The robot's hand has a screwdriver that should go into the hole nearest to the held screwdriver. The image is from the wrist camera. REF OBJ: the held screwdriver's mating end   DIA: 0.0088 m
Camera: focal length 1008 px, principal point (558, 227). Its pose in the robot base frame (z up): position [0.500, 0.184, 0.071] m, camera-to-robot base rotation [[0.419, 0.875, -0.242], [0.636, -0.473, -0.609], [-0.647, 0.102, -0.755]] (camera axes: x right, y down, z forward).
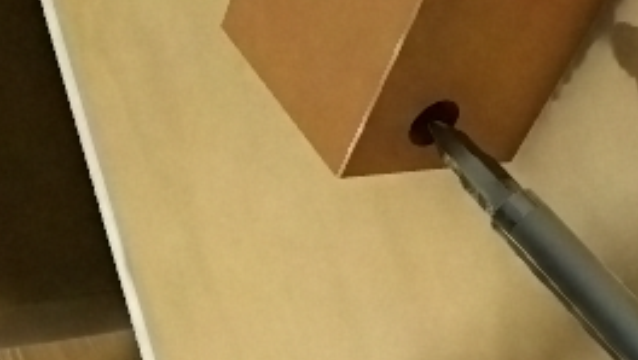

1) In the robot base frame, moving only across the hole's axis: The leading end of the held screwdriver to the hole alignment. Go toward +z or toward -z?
-z
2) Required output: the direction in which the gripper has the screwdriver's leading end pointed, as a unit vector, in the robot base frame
[-0.94, -0.34, 0.04]
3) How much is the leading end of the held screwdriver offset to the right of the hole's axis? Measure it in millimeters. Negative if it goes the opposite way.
-0.2
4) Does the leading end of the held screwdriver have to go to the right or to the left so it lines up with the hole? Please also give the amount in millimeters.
right, 0.2 mm
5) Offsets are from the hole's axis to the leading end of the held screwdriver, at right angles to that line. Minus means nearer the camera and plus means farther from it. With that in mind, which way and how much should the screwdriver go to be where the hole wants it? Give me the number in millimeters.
+1.7 mm
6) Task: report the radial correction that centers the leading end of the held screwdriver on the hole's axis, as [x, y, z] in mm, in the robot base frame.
[0.2, -0.7, -1.5]
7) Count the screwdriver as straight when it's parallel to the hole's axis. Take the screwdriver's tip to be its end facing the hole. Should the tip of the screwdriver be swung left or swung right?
It should be swung right.
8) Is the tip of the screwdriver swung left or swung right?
It's swung left.
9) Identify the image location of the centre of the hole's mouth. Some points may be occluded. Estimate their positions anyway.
(434, 123)
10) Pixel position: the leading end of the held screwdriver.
(430, 121)
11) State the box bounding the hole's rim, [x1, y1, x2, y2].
[408, 100, 459, 146]
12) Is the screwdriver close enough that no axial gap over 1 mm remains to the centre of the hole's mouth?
yes
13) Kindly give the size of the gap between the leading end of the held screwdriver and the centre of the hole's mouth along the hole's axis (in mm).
0.4 mm
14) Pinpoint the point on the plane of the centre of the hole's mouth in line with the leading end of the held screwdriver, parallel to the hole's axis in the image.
(429, 120)
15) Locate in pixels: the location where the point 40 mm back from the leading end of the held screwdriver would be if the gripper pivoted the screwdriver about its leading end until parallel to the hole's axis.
(578, 294)
